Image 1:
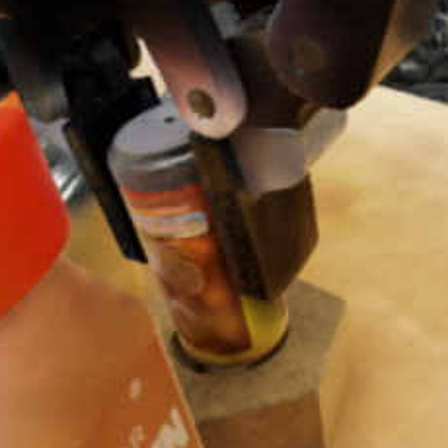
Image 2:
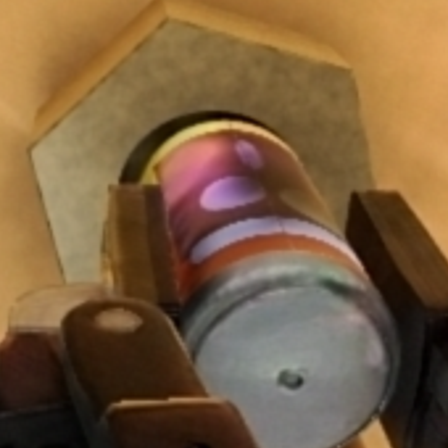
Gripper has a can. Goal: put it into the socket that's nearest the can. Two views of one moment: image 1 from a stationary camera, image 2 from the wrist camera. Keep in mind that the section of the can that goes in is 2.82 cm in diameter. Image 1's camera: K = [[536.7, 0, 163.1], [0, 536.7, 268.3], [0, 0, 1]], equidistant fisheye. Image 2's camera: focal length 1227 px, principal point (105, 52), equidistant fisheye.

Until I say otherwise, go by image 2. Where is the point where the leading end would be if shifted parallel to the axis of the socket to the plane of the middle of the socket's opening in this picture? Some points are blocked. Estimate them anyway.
(221, 196)

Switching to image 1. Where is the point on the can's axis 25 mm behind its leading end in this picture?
(208, 249)

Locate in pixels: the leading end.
(235, 327)

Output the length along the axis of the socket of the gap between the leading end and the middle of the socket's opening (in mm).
1.2

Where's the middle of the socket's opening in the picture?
(229, 332)

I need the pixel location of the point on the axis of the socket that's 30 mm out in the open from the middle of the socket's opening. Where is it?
(200, 229)

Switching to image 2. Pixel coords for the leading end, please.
(222, 198)

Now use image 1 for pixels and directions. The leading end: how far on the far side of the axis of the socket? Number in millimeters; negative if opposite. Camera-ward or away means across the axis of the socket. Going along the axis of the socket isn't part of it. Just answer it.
-0.4

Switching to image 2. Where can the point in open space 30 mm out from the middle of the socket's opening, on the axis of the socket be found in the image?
(229, 266)

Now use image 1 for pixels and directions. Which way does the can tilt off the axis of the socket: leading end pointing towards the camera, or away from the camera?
away

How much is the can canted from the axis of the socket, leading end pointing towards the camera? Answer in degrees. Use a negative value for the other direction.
-5.3

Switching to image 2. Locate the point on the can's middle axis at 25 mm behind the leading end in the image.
(242, 267)

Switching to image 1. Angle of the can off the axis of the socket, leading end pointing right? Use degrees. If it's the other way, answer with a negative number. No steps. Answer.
2.7

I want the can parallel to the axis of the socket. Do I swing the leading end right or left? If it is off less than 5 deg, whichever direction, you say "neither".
neither

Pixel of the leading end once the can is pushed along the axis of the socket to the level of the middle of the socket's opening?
(236, 331)

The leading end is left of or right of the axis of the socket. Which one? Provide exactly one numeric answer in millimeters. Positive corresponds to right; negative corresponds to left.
1.7

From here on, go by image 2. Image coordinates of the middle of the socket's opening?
(212, 201)
